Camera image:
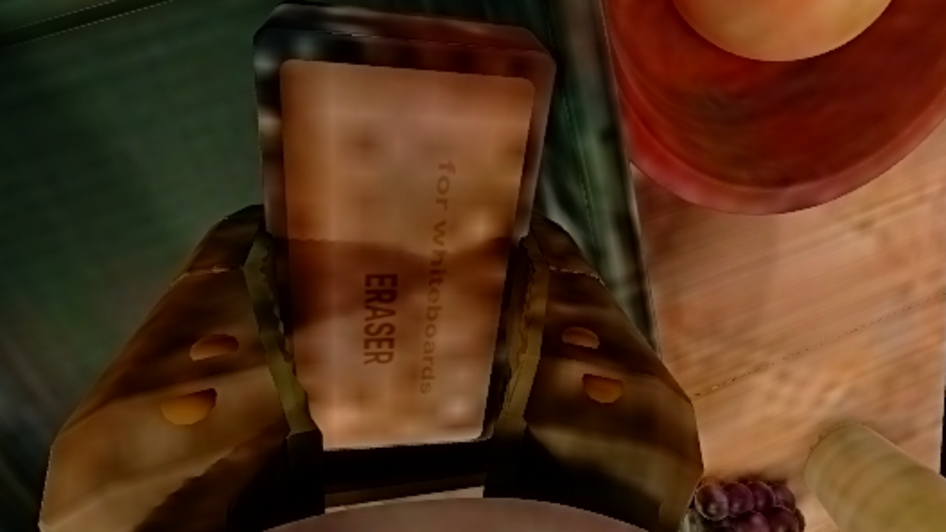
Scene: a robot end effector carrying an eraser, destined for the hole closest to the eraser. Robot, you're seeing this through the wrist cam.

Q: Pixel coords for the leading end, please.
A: (392, 409)

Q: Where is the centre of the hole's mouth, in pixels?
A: (403, 424)

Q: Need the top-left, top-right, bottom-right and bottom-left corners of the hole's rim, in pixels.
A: (300, 390), (489, 373), (509, 460), (293, 489)

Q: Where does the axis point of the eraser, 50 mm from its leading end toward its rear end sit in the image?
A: (398, 284)

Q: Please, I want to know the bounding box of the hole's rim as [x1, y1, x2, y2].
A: [293, 373, 509, 489]

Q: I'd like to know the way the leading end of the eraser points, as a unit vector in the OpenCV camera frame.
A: [-0.14, 0.87, 0.47]

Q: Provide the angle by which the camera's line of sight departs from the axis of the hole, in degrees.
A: 33°

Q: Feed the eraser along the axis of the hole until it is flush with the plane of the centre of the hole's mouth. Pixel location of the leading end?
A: (390, 430)

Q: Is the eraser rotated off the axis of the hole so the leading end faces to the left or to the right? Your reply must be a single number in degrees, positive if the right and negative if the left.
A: 1

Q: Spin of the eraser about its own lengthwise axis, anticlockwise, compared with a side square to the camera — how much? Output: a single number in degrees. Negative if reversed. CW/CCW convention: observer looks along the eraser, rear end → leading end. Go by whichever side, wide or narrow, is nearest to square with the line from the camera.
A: 3

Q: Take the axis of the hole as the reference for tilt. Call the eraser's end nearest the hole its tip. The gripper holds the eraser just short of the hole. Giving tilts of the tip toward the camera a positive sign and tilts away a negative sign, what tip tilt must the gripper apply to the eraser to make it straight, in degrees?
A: -8°

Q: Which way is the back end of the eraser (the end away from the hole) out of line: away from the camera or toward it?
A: Away from the camera

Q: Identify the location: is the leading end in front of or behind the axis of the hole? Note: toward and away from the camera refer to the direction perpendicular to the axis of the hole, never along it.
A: In front

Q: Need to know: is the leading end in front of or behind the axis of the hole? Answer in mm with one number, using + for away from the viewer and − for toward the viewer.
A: -2

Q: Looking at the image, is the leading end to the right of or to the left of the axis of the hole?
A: Left

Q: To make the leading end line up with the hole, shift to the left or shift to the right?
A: Right

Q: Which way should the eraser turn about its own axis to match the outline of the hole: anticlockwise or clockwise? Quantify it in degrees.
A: Anticlockwise, 3°
